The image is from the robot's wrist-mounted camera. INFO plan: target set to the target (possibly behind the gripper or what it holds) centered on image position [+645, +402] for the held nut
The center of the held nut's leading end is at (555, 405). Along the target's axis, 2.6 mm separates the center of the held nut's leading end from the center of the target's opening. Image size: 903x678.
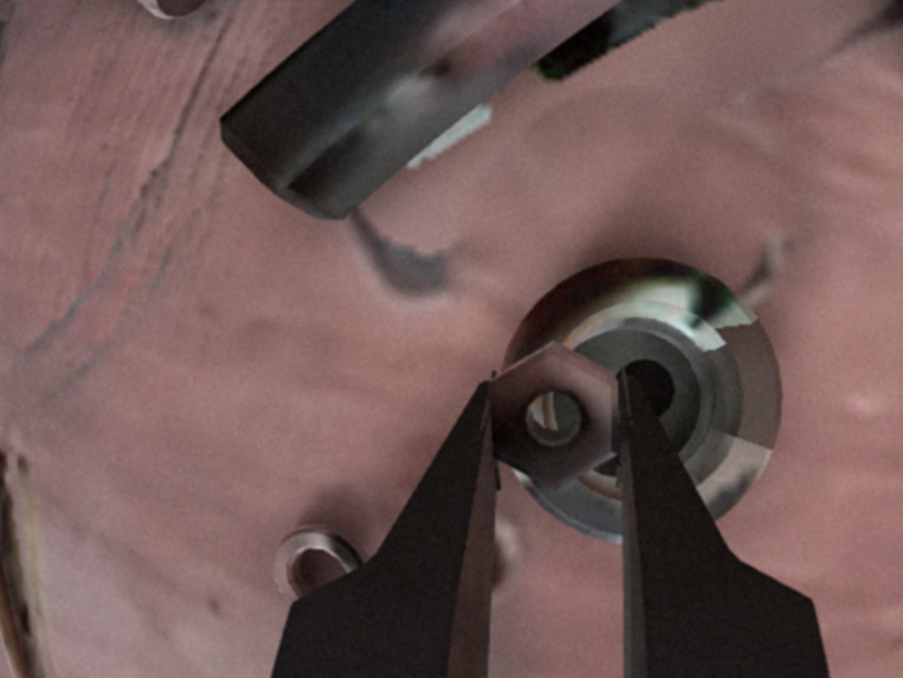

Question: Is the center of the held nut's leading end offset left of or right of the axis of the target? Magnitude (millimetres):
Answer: 11.3 mm left

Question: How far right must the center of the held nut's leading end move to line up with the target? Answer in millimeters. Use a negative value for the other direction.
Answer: 11.3

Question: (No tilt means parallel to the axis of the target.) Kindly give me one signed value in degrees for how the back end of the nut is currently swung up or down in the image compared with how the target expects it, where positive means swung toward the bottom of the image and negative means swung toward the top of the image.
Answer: +7°

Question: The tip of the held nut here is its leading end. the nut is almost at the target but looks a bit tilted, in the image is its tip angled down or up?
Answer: its tip is angled up.
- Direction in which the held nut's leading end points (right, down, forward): [0.06, 0.03, 1.00]
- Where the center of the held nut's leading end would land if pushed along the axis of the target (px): (556, 404)
